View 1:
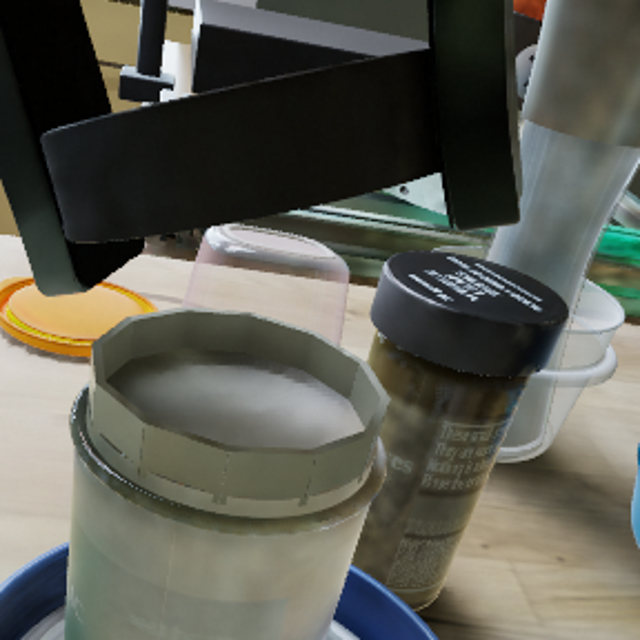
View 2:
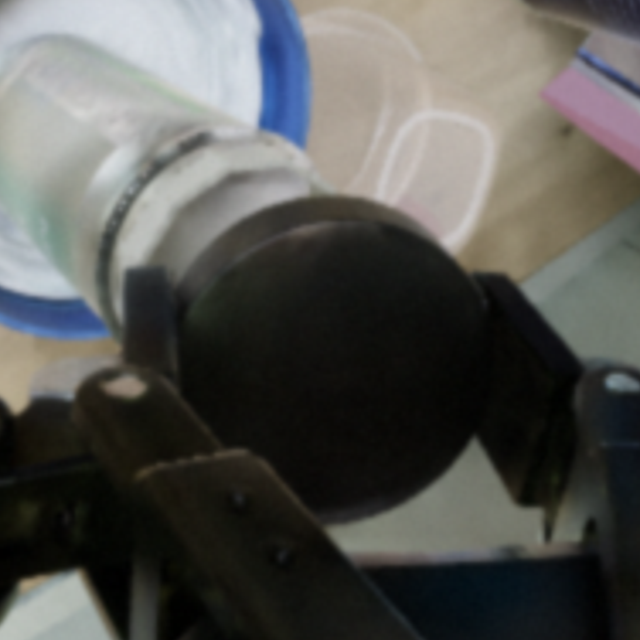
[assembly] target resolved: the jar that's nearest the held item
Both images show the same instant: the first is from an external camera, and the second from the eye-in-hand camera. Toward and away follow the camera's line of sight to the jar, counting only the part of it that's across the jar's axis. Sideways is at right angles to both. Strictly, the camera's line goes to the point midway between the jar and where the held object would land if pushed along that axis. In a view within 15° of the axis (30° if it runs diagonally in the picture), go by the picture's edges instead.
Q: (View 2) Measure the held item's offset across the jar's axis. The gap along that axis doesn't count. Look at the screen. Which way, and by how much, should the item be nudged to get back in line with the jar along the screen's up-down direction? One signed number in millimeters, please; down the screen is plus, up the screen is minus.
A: -2 mm
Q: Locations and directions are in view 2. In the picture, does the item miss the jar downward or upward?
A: It misses downward in the picture.
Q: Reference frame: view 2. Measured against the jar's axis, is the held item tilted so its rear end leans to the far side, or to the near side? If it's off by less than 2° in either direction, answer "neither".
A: near side
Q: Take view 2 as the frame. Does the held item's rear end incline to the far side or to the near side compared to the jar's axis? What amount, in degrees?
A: near side, 21°
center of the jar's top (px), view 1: (241, 370)
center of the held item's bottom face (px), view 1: (260, 197)
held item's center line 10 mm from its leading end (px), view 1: (246, 112)
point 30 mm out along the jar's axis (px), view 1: (282, 158)
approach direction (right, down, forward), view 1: [-0.17, 0.80, 0.58]
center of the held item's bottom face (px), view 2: (320, 350)
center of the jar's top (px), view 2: (248, 278)
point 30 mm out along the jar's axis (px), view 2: (347, 355)
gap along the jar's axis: 25 mm
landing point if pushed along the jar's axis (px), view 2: (240, 286)
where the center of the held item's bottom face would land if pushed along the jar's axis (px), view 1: (229, 371)
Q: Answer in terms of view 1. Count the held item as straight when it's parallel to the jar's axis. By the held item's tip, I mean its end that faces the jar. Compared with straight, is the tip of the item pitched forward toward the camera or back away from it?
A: The tip is pitched forward toward the camera.
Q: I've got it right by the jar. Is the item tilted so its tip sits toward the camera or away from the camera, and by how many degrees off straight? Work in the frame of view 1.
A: Tip toward the camera, 10°
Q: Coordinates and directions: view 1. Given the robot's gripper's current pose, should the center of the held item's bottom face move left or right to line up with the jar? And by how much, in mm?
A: right, 2 mm
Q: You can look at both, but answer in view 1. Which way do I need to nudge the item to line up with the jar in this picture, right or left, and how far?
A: Right, 2 mm
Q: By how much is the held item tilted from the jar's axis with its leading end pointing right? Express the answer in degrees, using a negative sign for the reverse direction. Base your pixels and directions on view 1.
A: 21
